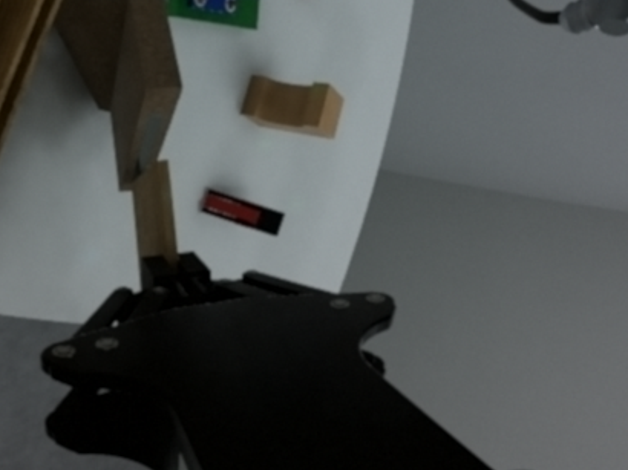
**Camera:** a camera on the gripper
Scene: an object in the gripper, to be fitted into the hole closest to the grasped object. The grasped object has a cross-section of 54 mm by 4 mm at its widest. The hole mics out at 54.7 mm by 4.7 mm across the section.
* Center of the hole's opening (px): (145, 152)
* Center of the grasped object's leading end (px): (147, 172)
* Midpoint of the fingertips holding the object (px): (164, 274)
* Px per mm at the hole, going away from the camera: 1.1
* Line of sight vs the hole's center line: 64 deg
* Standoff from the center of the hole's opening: 8.9 mm
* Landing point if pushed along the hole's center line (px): (144, 152)
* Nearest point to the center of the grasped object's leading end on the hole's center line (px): (148, 172)
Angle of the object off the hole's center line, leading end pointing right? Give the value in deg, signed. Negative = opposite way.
2
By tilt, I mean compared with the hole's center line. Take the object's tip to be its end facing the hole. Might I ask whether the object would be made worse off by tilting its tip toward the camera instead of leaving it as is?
Yes
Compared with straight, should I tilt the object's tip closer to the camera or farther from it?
Farther from the camera.
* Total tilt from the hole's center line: 16 deg
